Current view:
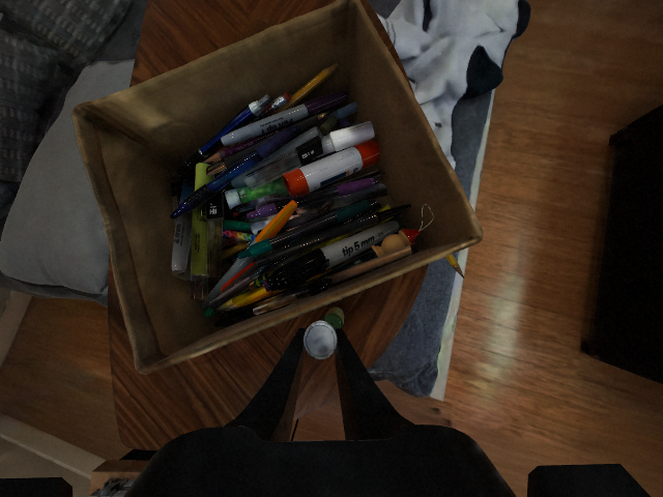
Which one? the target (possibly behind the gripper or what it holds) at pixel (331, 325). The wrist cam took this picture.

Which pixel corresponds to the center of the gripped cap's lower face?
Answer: (320, 335)

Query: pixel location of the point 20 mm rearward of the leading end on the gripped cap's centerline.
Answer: (320, 341)

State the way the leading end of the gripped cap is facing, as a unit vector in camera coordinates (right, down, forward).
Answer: [-0.06, 0.25, 0.97]

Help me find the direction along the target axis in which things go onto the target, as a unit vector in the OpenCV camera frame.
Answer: [0.06, 0.12, 0.99]

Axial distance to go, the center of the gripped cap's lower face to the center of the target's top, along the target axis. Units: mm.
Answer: Unclear when looking along the axis: about 21 to 41 mm. A side view would help.

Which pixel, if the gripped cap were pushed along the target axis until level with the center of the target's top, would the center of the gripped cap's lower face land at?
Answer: (325, 322)

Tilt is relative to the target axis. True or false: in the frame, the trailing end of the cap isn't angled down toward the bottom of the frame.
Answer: True

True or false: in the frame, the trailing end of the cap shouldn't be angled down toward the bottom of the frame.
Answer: False

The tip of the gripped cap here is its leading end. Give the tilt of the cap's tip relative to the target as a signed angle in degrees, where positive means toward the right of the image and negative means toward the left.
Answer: -7°

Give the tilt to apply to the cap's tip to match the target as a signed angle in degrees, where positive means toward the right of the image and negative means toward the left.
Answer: +7°

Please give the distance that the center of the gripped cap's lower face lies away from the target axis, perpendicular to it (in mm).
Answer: 5.7 mm
